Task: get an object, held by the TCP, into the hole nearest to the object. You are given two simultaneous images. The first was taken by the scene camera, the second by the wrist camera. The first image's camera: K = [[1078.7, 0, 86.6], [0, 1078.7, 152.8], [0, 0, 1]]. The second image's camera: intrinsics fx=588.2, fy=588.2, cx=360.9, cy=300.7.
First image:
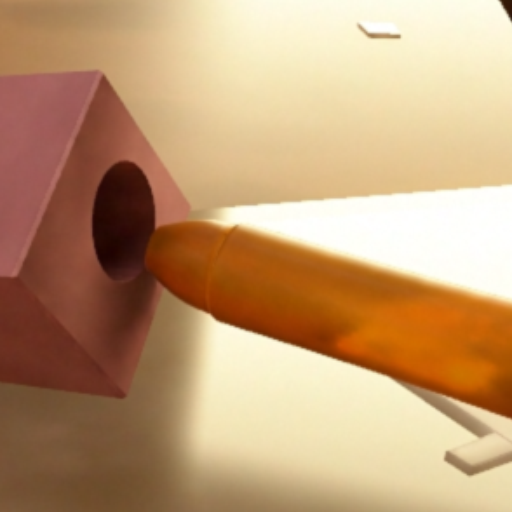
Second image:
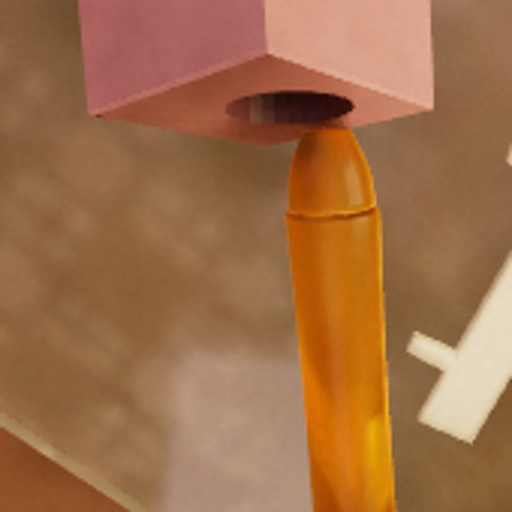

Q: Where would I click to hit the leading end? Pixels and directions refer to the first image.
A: [155, 248]
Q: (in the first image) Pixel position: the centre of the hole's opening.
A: [125, 221]
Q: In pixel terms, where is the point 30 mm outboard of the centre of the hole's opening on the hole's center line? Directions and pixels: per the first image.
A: [338, 228]
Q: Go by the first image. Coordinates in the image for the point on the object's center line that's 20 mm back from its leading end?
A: [290, 289]
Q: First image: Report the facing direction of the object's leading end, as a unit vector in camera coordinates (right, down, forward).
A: [-0.85, -0.23, 0.47]
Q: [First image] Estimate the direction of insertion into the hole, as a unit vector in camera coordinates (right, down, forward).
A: [-0.84, 0.01, 0.55]
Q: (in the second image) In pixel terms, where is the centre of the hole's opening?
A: [290, 109]
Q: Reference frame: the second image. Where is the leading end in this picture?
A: [326, 128]
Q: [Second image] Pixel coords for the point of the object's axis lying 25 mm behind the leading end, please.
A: [338, 300]
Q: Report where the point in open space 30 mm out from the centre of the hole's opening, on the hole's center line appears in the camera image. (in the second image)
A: [304, 340]
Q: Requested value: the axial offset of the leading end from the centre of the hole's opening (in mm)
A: 1.5
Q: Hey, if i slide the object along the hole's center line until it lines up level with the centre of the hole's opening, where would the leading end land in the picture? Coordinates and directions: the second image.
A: [325, 117]
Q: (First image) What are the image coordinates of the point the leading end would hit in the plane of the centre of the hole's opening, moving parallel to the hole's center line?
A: [146, 247]
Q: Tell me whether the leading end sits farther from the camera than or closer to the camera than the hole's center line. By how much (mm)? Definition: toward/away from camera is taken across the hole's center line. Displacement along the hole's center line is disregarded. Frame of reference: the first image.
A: 5.8 mm farther
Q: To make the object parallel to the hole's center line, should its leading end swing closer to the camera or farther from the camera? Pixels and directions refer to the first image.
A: farther
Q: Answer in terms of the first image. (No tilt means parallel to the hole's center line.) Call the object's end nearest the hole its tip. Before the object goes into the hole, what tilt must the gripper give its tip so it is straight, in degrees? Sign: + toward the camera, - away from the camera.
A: -6°
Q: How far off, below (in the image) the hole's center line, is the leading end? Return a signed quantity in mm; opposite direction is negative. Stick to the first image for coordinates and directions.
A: +3.5
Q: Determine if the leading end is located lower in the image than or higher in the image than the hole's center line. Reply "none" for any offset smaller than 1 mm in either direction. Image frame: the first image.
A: lower
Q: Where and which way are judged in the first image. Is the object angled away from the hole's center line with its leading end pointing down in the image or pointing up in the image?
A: up
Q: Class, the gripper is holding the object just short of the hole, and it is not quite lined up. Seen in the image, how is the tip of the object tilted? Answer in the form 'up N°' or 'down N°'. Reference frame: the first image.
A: up 13°
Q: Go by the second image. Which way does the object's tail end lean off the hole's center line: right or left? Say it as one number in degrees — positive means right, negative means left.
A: +1
